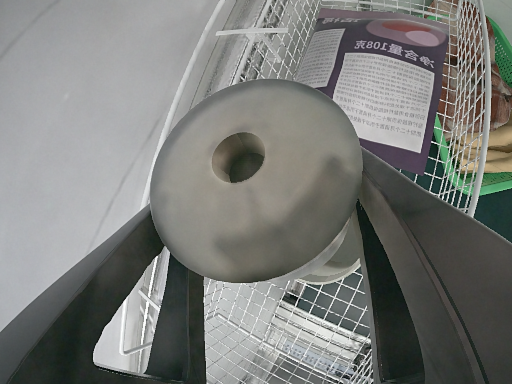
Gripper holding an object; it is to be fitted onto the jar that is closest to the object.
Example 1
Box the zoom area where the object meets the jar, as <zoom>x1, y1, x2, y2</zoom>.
<zoom>150, 60, 420, 330</zoom>
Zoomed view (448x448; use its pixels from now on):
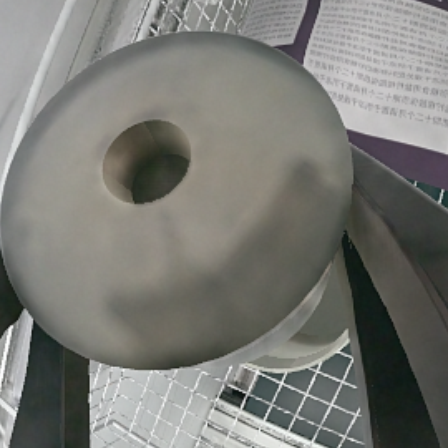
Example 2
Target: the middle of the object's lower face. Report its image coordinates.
(209,244)
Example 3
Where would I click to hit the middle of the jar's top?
(275,285)
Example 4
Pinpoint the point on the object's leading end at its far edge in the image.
(100,246)
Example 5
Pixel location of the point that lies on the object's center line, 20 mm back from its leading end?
(181,208)
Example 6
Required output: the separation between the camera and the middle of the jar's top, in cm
10.4 cm
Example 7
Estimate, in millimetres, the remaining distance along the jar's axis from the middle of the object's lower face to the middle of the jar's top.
Hard to tell from nearly end-on: probably 22 to 34 mm. A side view would settle it.
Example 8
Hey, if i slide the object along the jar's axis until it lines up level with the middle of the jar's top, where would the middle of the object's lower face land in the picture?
(246,248)
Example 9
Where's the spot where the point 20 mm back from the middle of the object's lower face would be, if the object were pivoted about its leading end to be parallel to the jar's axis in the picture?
(160,240)
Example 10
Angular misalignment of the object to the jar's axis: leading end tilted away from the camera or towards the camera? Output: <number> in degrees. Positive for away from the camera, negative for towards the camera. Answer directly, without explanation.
10.6
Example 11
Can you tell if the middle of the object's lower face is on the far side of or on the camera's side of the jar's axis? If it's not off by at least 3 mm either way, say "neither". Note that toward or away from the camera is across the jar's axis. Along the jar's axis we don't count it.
far side
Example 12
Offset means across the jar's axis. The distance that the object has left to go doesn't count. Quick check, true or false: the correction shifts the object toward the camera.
True
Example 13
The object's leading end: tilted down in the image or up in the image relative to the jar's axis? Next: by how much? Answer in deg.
14.3° down
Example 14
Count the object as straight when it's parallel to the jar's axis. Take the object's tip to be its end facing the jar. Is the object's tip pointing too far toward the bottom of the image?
Yes
